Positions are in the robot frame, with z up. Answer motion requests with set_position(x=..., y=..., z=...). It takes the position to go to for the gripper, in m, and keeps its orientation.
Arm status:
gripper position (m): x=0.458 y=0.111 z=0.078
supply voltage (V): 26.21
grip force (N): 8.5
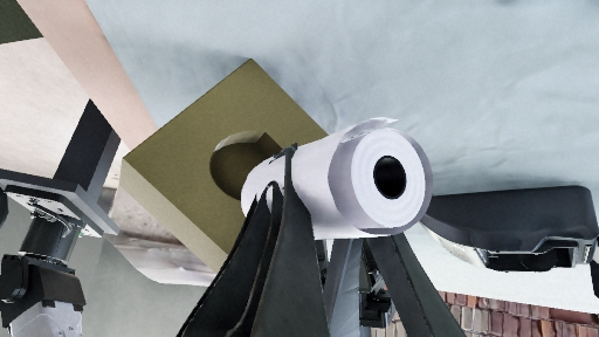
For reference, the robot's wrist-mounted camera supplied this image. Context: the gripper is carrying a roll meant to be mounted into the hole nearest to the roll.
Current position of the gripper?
x=0.458 y=0.111 z=0.078
